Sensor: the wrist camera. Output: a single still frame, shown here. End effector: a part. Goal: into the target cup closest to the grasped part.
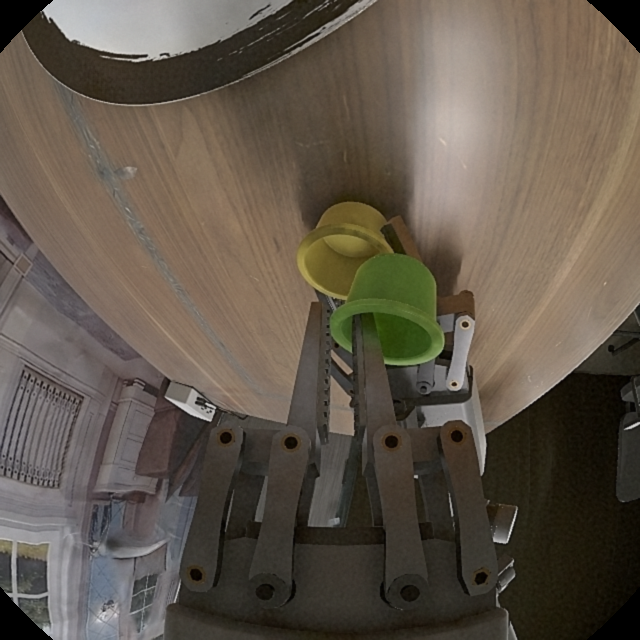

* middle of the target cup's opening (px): (345, 268)
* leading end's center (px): (396, 279)
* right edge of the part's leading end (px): (431, 287)
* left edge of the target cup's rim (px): (304, 263)
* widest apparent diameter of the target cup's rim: 84 px
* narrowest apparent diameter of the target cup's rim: 59 px
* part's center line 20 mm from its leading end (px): (390, 312)
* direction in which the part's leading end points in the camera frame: [0.28, -0.83, 0.48]
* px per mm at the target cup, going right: 1.9
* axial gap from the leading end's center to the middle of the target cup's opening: 9.2 mm
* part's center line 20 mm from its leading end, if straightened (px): (394, 311)
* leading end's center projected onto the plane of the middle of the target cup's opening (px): (397, 266)
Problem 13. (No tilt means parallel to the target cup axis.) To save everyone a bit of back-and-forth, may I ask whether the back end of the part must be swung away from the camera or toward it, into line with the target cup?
Toward
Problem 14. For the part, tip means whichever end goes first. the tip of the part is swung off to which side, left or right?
right
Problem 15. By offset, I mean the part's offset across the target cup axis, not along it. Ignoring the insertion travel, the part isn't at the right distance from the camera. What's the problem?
It's too close to the camera.
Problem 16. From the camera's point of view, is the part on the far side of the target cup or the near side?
The near side
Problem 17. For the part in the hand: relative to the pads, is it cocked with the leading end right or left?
right
